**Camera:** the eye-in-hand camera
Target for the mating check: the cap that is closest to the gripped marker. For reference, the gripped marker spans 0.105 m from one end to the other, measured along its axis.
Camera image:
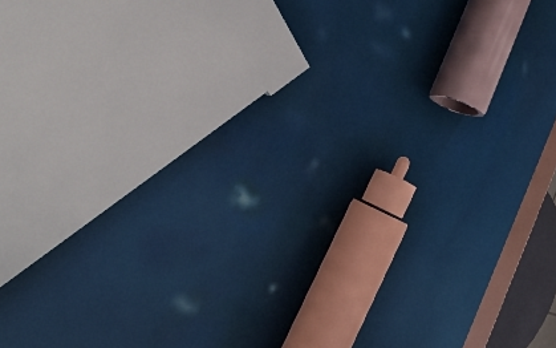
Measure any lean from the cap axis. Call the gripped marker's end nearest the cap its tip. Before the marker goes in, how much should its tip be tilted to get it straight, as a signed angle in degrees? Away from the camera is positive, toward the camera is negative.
-4°
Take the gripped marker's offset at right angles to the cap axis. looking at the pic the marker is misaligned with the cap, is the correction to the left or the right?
to the right
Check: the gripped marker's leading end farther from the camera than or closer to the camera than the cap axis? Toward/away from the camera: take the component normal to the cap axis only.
closer
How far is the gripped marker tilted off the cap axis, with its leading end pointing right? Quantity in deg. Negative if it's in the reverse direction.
3
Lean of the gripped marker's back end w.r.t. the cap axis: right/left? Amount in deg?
3 degrees left
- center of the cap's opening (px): (456, 106)
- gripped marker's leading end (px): (405, 157)
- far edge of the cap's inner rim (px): (453, 110)
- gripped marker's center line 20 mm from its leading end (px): (363, 246)
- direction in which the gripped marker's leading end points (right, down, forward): [0.44, -0.89, 0.09]
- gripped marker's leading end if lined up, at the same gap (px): (430, 168)
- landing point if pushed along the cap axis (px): (432, 92)
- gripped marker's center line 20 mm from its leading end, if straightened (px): (368, 248)
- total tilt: 5 degrees
